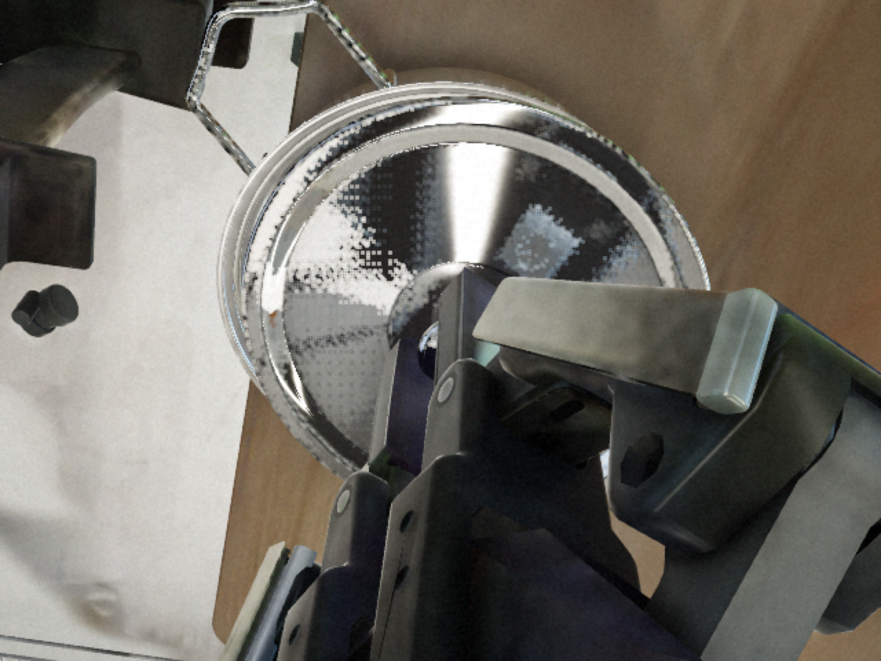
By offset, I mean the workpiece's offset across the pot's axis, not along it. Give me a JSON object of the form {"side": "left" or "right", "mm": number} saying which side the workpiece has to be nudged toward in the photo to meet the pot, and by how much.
{"side": "left", "mm": 5.3}
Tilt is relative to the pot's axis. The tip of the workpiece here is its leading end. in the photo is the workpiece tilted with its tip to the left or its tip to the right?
right
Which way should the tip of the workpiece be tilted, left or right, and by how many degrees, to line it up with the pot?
Left, 9.0 degrees
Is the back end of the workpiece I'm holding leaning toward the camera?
Yes.
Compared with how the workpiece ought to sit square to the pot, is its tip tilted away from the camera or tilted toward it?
Away from the camera
